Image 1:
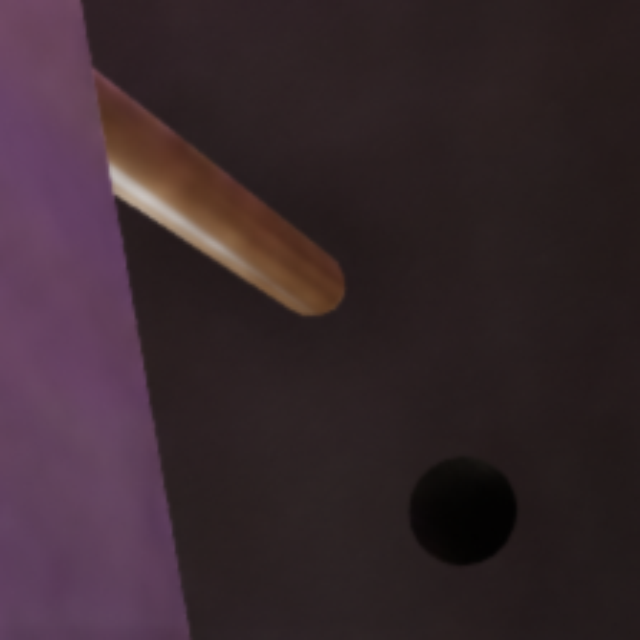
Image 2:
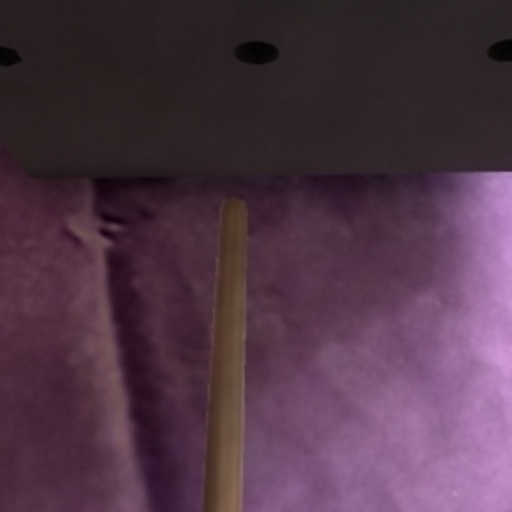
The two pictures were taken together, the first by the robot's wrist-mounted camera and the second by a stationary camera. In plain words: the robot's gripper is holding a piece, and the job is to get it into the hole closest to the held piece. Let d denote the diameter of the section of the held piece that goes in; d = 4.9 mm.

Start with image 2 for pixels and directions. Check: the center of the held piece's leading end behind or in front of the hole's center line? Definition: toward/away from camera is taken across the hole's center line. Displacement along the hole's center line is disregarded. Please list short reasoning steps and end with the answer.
Image 2: leading end at (234, 199), hole at (256, 53)
Image 1: leading end at (323, 291), hole at (462, 510)
Let g be the gap along the axis, d the offset away from image 2's camera, and s the offset to the right in image 2
s ≈ -2.7 mm
In image 2 it looks 22.4 mm out along the axis: 0.86 g + 0.5 d + 0.01 s = 22.4
In image 1 it looks -6.9 mm across the axis (down is positive): -0.58 d + 0.82 s = -6.9
Solving: g = 21.4 mm, d = 8.1 mm
Answer: Behind
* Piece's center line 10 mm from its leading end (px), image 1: (252, 240)
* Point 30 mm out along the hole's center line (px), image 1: (265, 386)
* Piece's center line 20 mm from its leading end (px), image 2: (228, 336)
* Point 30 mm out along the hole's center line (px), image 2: (251, 240)
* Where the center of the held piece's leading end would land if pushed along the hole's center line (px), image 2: (239, 76)
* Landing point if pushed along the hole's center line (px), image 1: (454, 385)
